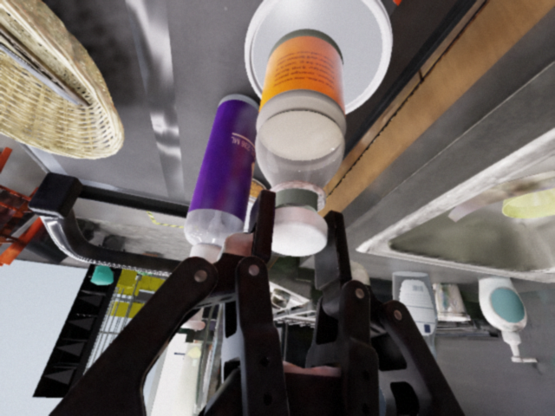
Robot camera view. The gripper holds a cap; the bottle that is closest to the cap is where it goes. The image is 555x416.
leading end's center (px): (294, 226)
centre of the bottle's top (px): (297, 203)
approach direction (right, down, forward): [0.09, -0.88, 0.46]
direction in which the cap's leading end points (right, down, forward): [0.12, -0.81, 0.58]
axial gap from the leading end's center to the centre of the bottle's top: 19.5 mm
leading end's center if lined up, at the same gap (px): (295, 233)
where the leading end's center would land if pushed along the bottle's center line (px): (296, 194)

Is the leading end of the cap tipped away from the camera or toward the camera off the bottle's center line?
away

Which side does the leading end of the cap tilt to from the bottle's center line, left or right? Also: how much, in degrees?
right, 1°

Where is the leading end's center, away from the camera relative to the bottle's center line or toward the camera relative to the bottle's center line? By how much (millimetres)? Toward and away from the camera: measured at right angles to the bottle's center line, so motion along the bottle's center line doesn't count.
toward, 9.8 mm

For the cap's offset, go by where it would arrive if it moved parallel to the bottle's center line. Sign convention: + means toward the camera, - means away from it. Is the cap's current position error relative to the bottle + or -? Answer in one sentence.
The error is +.
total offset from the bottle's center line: 9.9 mm
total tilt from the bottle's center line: 8°
